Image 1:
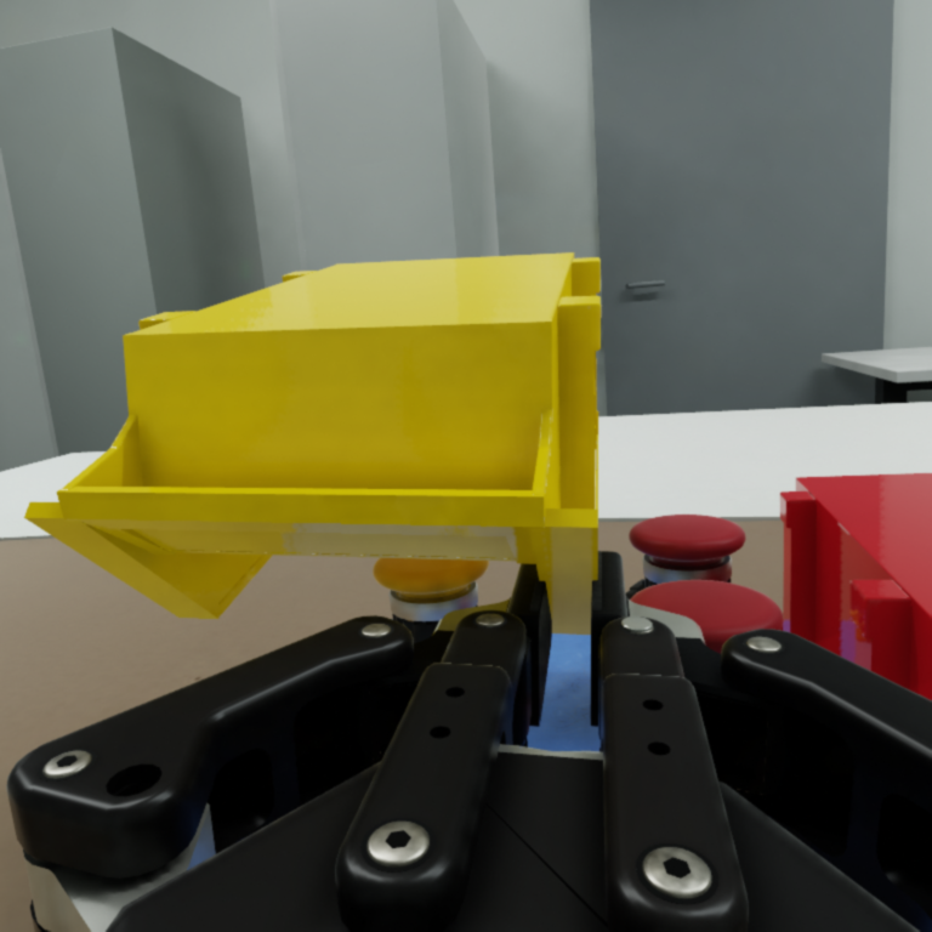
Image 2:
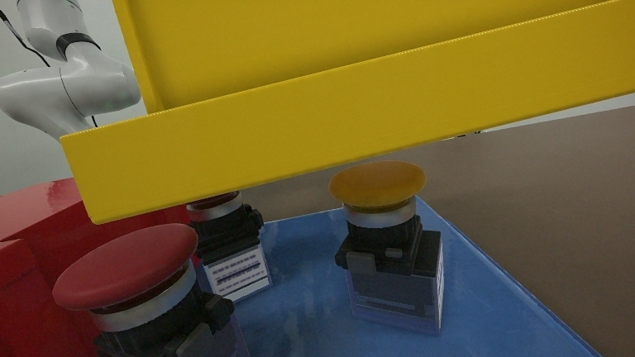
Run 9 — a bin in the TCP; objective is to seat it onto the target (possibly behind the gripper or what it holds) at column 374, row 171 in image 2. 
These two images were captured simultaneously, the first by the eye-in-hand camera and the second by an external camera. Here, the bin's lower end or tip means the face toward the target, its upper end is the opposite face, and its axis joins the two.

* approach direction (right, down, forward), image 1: [0.08, 0.98, 0.19]

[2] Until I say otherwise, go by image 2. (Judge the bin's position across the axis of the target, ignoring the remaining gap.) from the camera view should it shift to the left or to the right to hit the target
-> to the right

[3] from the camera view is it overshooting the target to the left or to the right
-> to the left

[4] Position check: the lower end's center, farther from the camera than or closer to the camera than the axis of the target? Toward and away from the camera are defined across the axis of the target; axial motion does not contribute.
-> closer
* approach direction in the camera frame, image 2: [0.18, 0.93, 0.31]
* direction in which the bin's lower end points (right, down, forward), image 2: [0.24, 0.96, 0.15]

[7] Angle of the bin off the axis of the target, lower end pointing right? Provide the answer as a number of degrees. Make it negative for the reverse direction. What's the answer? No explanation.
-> 4.6

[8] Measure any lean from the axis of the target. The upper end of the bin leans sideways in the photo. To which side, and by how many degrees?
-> Left, 4.6°
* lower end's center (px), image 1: (434, 510)
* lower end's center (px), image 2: (363, 137)
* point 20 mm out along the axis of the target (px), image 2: (368, 123)
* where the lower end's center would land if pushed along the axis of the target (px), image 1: (438, 553)
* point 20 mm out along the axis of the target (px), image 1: (424, 498)
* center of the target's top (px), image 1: (429, 554)
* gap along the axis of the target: 15.4 mm
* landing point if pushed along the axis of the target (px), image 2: (368, 173)
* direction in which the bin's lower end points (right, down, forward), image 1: [0.06, 0.93, 0.36]

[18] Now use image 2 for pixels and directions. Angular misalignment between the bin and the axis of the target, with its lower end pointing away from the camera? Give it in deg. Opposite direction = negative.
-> -8.6
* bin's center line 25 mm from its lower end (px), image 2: (349, 73)

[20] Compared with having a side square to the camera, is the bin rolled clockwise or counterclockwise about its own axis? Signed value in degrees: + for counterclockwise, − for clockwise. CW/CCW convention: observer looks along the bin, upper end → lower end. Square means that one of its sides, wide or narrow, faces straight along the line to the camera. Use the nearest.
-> 10.9

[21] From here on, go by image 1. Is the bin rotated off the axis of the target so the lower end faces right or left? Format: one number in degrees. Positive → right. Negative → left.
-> -0.3
